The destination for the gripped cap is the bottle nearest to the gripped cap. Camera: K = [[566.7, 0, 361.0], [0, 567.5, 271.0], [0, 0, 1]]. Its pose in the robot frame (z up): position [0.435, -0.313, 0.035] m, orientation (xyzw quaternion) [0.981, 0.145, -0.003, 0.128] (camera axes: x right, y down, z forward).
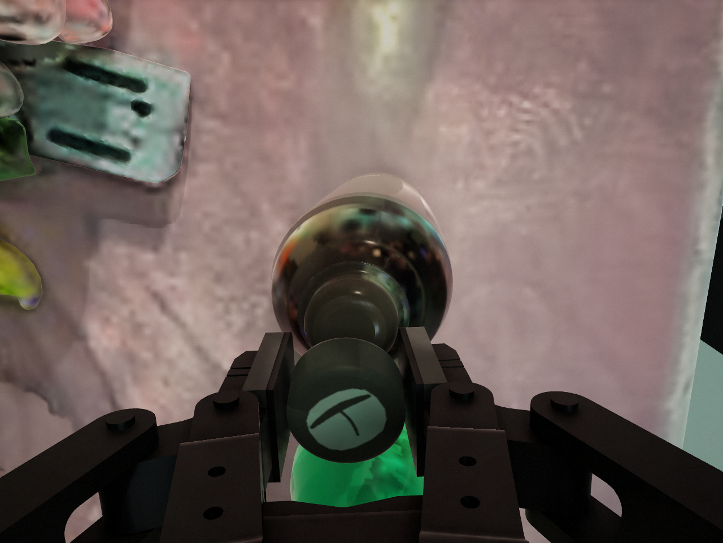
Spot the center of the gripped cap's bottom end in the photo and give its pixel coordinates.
(346, 383)
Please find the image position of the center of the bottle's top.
(349, 332)
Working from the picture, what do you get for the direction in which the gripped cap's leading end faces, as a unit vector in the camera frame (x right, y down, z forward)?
[-0.03, -0.39, 0.92]
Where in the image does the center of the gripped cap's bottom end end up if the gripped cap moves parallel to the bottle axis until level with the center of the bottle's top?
(348, 375)
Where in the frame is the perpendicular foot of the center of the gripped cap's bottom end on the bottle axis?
(348, 339)
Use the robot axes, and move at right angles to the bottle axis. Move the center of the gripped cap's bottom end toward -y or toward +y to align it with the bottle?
+y
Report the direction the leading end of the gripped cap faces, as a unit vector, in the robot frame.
[-0.12, 0.13, -0.99]
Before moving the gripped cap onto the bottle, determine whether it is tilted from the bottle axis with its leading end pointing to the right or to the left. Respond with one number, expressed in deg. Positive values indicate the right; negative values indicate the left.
-5.6
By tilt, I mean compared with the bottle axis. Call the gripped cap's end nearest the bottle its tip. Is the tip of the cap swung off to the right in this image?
No.
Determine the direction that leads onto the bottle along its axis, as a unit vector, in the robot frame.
[0.00, 0.00, -1.00]
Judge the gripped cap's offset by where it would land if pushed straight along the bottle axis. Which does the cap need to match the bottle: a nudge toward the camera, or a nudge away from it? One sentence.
It needs a nudge toward the camera.
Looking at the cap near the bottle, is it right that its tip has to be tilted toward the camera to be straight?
No
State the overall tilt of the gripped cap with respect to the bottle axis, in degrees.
9.8°
